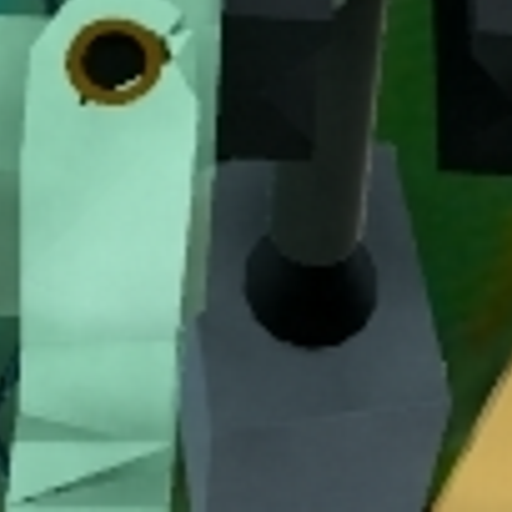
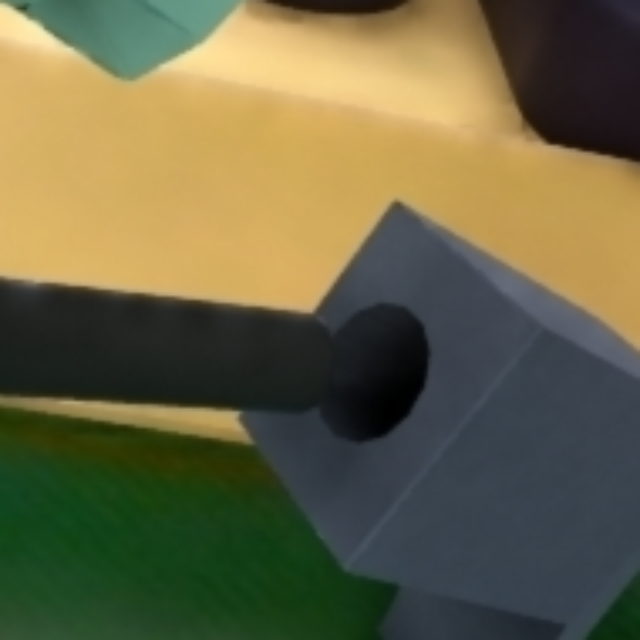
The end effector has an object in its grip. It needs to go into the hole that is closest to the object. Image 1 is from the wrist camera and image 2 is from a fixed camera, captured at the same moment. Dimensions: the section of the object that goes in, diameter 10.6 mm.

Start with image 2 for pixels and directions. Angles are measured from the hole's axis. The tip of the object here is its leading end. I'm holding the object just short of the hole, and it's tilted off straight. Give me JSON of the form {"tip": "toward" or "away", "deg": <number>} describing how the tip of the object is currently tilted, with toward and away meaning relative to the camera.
{"tip": "toward", "deg": 9}
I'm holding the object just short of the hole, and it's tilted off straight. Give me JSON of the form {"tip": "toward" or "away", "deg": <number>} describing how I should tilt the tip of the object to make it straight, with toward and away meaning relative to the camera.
{"tip": "away", "deg": 9}
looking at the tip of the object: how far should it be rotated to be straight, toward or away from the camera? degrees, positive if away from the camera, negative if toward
+9°
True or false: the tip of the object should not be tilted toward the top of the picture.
True
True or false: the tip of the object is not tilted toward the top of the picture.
False
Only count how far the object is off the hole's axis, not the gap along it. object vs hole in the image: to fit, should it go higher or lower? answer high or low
high
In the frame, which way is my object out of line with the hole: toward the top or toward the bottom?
bottom
